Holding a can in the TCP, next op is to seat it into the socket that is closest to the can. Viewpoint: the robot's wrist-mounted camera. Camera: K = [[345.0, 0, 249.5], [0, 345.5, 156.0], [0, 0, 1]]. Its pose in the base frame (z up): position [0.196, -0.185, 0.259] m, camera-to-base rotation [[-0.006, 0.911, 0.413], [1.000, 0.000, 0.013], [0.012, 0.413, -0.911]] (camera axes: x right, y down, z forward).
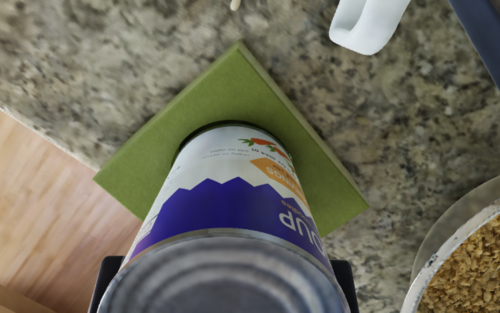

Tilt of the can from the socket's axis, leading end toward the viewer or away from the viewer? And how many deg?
Away, 5°
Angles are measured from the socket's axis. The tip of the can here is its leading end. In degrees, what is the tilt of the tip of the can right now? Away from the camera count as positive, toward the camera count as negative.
+5°
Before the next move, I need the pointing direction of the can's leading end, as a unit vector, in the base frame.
[0.08, -0.01, -1.00]
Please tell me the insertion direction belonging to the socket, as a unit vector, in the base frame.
[0.00, 0.00, -1.00]
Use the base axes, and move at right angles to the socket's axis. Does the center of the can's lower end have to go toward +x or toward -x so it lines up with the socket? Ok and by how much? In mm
-x, 0.8 mm
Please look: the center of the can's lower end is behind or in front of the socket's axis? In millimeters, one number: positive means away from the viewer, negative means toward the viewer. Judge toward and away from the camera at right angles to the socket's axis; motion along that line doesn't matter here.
0.7
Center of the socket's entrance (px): (232, 179)
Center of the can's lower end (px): (233, 184)
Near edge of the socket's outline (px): (236, 119)
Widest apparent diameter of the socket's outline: 125 px
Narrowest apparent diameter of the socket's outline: 110 px
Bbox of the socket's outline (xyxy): [169, 120, 294, 230]
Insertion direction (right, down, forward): [-0.01, -0.41, 0.91]
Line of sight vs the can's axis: 24°
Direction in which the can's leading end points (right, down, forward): [-0.02, -0.34, 0.94]
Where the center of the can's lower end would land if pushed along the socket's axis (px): (234, 180)
